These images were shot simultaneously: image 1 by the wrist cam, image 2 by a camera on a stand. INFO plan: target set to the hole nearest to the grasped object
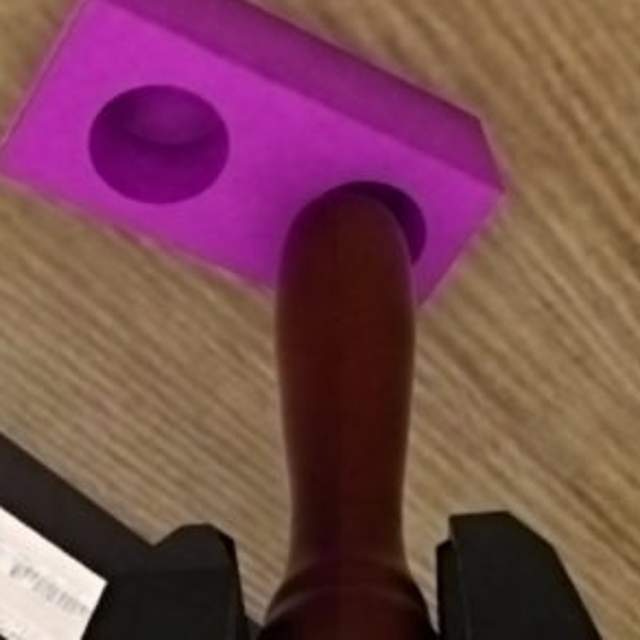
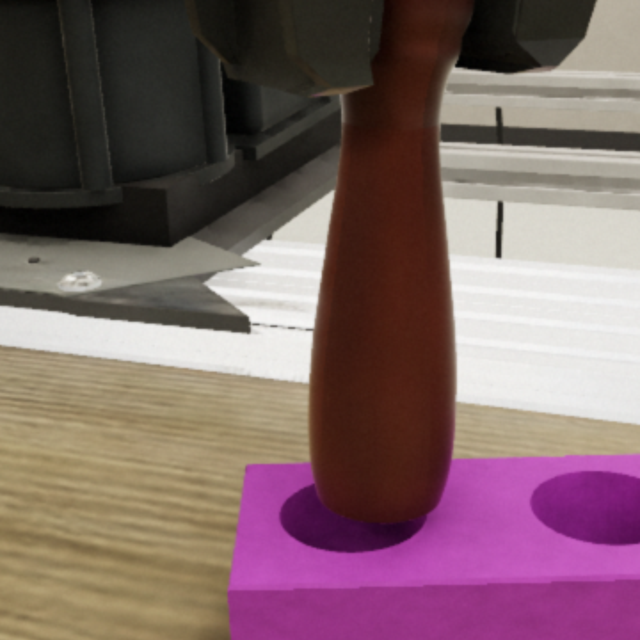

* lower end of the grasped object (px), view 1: (344, 237)
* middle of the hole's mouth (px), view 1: (361, 236)
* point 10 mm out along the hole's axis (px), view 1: (367, 281)
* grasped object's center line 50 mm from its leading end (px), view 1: (346, 551)
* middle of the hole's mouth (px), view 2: (353, 512)
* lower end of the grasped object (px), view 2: (379, 495)
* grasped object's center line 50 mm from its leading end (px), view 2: (391, 112)
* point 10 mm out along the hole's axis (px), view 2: (351, 444)
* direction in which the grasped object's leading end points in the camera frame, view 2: [-0.02, 0.95, 0.30]
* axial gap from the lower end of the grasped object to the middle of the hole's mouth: 2.6 mm
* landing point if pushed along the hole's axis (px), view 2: (379, 513)
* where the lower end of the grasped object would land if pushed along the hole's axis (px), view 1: (343, 226)
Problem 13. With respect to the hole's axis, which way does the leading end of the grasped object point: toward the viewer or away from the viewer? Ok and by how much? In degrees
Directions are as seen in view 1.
0°
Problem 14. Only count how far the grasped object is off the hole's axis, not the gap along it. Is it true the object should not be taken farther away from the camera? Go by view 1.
No
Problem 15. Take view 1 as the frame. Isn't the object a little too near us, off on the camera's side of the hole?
Yes
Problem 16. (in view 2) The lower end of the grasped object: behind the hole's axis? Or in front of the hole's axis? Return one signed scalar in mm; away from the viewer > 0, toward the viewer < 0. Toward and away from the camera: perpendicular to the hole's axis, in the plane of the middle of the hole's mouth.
-0.3
